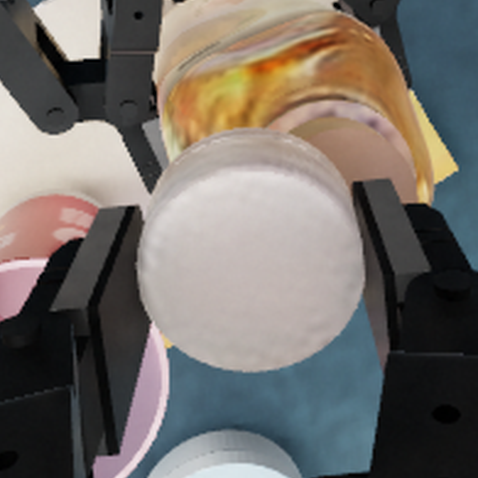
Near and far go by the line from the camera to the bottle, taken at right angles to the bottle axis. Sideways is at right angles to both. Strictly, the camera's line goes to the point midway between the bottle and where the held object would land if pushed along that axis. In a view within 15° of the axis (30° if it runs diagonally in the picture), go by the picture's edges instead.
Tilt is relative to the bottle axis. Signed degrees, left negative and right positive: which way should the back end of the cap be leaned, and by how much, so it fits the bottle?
+10°
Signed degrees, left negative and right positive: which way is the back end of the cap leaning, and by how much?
-10°
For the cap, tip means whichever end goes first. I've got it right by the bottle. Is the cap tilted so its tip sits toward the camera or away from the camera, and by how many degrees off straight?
Tip toward the camera, 4°
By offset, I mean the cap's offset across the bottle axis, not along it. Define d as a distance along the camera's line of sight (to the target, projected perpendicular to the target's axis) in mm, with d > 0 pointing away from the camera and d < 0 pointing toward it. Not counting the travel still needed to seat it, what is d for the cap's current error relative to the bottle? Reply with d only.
-9
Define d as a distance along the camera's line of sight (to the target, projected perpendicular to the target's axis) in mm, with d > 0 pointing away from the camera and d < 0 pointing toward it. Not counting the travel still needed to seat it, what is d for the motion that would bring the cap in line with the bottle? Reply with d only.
9
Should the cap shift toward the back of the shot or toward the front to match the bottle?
Toward the back
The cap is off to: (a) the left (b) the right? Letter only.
a
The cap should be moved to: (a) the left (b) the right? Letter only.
b
